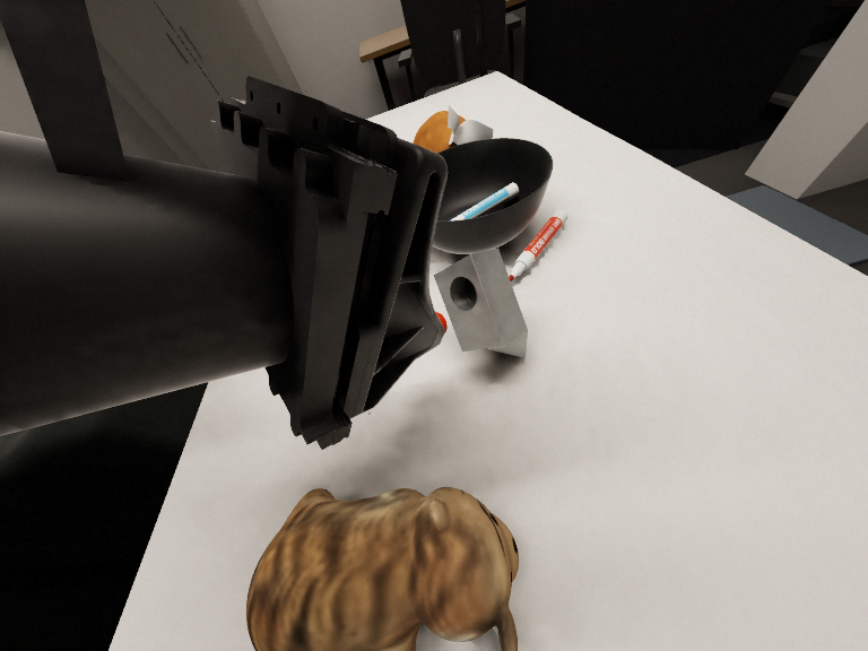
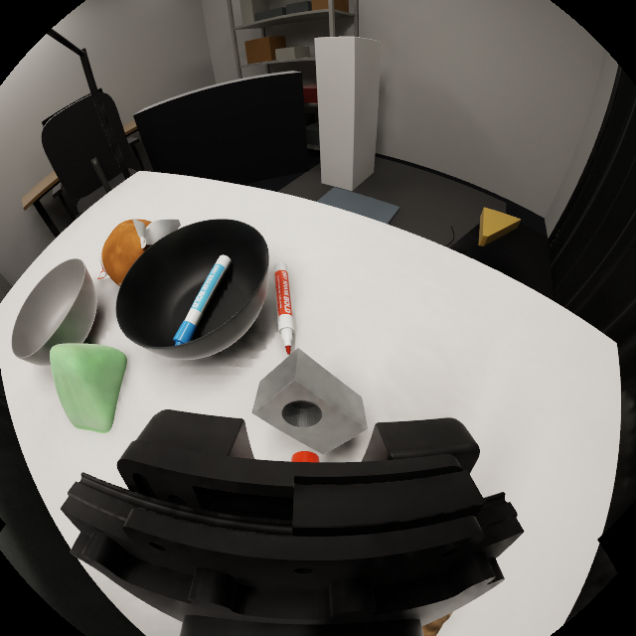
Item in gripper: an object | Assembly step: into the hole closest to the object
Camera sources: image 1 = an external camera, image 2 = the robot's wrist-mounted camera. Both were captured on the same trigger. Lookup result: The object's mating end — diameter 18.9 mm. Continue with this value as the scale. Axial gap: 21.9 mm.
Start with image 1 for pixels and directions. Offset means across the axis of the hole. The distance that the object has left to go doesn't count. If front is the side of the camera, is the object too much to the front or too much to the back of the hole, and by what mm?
Too much to the back, 10 mm.
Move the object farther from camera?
No
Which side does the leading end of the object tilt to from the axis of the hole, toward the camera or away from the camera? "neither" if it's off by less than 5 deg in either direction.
neither
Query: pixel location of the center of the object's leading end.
(438, 323)
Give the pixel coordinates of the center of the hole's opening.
(462, 294)
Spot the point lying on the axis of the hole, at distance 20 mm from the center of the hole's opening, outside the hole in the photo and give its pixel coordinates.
(442, 301)
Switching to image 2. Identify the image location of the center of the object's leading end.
(305, 458)
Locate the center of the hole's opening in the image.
(301, 414)
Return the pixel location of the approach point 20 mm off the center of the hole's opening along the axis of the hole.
(300, 440)
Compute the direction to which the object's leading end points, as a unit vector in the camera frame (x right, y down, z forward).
[0.00, -0.46, 0.89]
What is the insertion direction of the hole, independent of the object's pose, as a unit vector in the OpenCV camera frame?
[0.00, -0.46, 0.89]
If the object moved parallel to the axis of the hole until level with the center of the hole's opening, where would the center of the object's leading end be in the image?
(306, 431)
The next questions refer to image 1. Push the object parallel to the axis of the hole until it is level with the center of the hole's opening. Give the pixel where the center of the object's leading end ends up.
(459, 314)
